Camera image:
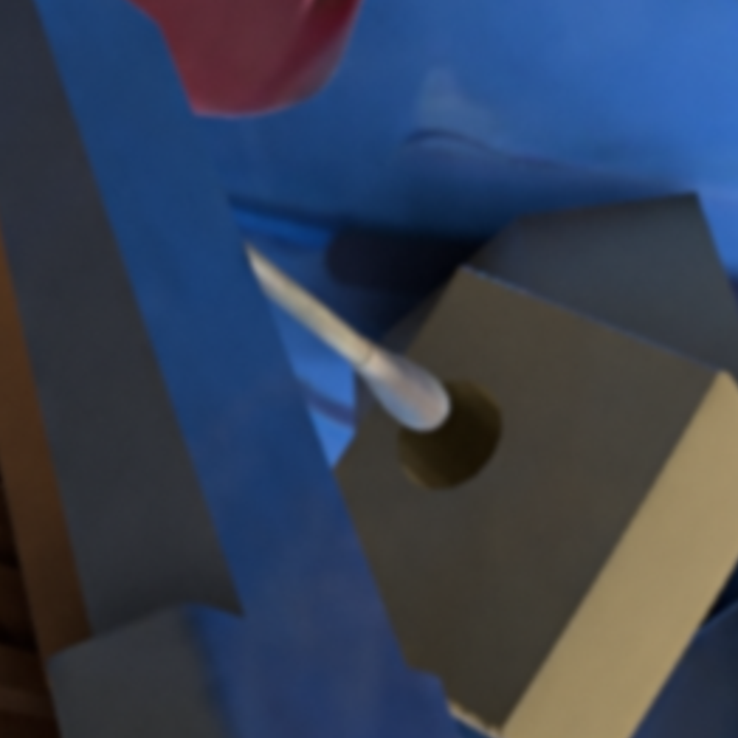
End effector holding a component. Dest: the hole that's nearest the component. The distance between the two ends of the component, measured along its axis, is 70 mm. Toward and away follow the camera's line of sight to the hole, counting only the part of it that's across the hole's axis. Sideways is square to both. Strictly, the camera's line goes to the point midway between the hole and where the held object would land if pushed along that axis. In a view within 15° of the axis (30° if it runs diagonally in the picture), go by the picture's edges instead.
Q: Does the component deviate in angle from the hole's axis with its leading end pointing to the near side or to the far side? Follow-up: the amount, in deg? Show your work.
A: If it were straight, the component would be seen about 37° from end-on
It's seen about 29° from end-on
Its tail end leans 37 - 29 = 8° to the near side, so its leading end points to the far side
Answer: far side, 8 degrees

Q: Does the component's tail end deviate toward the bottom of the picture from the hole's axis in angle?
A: yes

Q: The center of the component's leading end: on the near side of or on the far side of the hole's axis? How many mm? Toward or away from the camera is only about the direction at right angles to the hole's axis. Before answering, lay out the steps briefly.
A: Leading end at (433, 412), hole at (449, 434)
Gap along the axis ≈ 7.0 mm
Pushed straight in, it lands at (468, 446)
Its miss has a component of 21.6 px to the near side
Scale that way ≈ 9.2 px/mm
Offset = 21.6 / 9.2 = 2.3 mm
Answer: near side, 2.3 mm

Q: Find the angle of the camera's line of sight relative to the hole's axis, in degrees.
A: 37 degrees

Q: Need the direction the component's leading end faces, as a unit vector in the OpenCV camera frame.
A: [0.53, 0.41, 0.74]

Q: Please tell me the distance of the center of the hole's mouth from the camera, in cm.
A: 15.6 cm

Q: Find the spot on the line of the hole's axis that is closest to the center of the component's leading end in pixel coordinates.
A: (414, 400)

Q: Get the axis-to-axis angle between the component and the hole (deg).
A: 9 degrees
